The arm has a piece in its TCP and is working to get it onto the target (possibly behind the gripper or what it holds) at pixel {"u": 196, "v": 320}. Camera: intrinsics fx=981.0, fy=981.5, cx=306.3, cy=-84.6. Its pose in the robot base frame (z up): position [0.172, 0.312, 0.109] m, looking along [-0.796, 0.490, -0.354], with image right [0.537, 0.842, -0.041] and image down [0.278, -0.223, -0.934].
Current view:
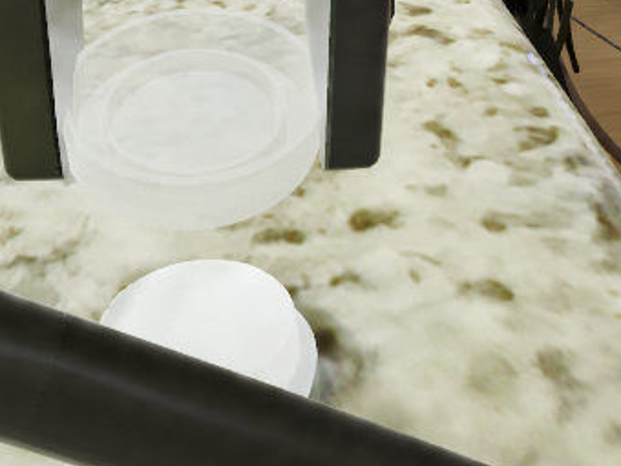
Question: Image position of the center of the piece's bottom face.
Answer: (195,131)

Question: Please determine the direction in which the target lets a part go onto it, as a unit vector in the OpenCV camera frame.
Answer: [0.04, 0.93, 0.35]

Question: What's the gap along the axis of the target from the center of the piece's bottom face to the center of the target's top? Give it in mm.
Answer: 31 mm

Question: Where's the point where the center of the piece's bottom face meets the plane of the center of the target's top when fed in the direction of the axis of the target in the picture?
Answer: (214,330)

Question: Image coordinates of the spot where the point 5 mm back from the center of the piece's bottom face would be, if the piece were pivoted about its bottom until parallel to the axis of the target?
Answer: (191,96)

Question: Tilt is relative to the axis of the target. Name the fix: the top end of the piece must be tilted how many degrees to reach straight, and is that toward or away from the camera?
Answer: 10 degrees away from the camera

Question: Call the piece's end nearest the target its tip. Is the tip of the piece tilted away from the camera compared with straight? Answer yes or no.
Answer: yes

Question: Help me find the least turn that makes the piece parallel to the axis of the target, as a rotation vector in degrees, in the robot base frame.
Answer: [-1, -10, 0]

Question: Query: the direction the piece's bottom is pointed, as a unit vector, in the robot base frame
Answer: [-0.18, 0.02, -0.98]

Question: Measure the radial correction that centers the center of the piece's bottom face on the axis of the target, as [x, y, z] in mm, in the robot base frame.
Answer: [-3.1, -1.1, 0.0]

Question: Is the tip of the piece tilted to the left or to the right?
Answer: The tip is tilted to the left.

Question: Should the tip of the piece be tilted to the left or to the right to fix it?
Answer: The tip should be tilted to the right.

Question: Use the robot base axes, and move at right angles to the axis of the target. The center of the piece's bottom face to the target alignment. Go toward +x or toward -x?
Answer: -x

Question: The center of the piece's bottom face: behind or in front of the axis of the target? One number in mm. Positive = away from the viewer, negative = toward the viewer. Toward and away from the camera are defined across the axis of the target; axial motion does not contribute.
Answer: -2

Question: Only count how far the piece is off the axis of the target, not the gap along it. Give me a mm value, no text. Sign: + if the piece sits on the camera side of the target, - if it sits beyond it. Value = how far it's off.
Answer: 2
